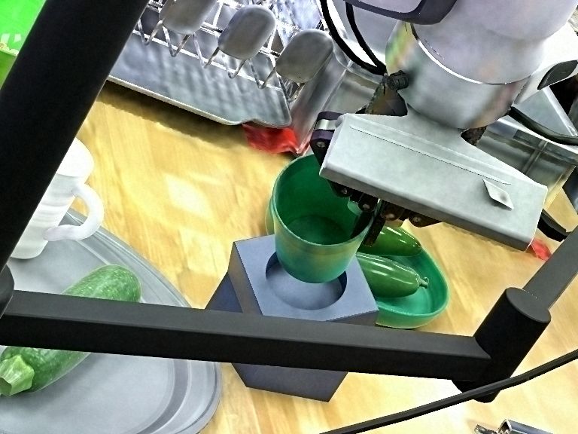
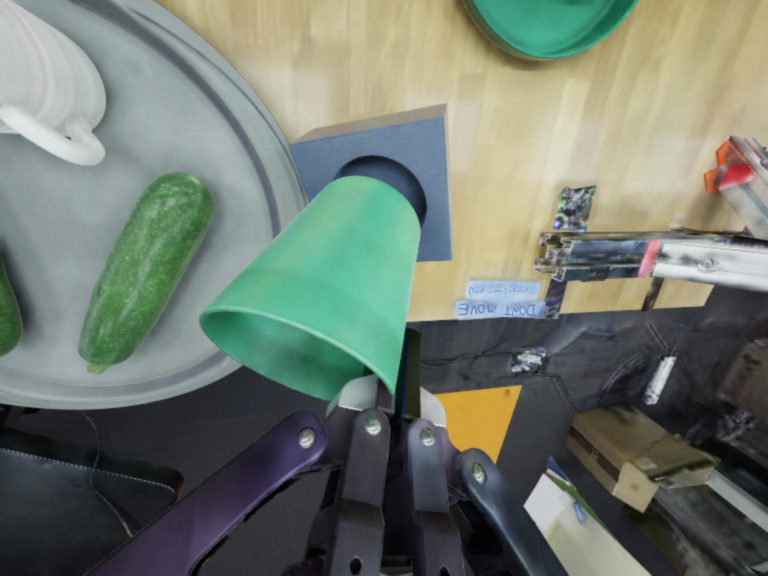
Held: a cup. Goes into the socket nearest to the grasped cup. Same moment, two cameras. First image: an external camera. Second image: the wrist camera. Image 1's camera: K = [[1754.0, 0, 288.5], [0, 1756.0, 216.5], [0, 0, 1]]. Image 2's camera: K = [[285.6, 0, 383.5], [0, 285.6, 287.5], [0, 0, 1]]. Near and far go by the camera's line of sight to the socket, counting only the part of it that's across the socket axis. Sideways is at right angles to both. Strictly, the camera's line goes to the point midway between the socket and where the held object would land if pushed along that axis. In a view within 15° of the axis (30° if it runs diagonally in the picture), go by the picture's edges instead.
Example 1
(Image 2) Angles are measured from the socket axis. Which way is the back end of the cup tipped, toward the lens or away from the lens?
Away from the lens
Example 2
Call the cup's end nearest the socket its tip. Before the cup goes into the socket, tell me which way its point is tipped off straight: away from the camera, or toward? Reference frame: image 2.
Toward
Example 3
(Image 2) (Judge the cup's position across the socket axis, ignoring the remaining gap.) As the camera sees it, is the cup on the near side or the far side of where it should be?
the near side
